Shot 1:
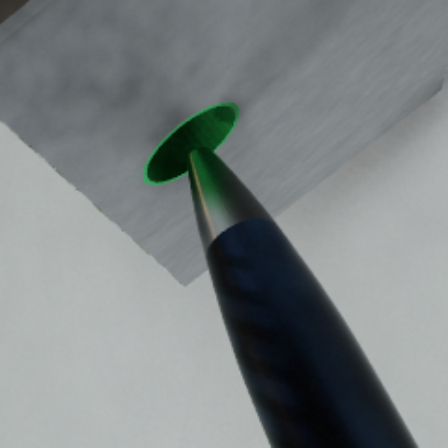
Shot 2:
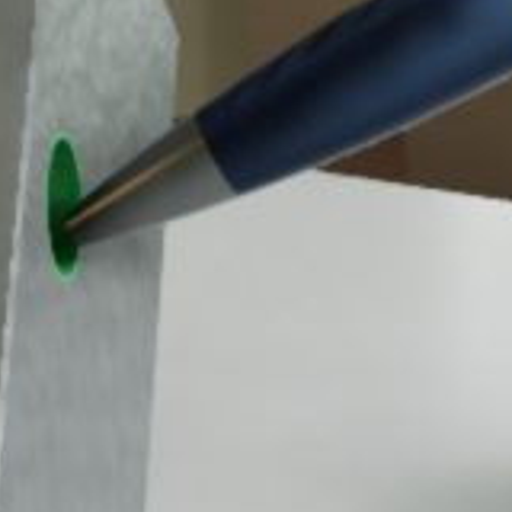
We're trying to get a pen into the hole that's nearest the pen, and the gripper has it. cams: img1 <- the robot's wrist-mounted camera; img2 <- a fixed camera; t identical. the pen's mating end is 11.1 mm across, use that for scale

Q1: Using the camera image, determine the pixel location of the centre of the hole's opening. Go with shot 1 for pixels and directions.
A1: (191, 145)

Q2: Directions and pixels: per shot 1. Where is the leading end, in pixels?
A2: (200, 158)

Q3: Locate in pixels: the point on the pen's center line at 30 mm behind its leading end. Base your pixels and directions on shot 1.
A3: (302, 367)

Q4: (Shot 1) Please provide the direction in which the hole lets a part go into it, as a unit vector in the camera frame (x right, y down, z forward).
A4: [-0.58, -0.78, 0.21]

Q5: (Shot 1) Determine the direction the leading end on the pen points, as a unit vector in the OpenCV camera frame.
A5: [-0.31, -0.76, 0.58]

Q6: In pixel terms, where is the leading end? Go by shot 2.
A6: (72, 231)

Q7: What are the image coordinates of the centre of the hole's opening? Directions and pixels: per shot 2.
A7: (64, 206)

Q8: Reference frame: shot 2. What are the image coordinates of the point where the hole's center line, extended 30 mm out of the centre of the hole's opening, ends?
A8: (411, 199)

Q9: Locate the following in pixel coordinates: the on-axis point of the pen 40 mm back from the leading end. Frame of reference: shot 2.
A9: (488, 8)

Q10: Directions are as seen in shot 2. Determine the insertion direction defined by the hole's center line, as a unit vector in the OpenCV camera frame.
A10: [-0.97, 0.02, 0.26]

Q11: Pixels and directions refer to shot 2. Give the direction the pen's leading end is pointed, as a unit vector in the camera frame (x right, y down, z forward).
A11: [-0.86, 0.46, 0.23]

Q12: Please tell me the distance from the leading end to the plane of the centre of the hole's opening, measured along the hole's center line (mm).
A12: 0.9 mm

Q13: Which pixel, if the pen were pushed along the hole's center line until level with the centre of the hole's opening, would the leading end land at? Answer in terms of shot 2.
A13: (62, 231)

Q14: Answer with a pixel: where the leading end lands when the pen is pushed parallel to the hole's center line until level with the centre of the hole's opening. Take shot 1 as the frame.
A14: (195, 151)

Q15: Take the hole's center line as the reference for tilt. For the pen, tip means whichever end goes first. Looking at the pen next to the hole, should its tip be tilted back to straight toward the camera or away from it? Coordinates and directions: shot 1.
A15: Its tip should be tilted back toward the camera.

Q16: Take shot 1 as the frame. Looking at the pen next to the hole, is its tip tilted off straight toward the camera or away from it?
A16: Its tip is tilted off away from the camera.

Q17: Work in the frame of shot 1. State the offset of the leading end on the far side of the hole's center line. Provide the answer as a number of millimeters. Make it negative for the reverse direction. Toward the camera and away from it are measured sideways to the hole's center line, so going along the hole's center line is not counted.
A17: +2.3

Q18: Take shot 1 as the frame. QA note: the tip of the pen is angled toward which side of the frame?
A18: Right

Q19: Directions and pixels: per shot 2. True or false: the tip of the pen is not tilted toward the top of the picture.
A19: True

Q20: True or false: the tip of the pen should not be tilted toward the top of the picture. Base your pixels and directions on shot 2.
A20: False
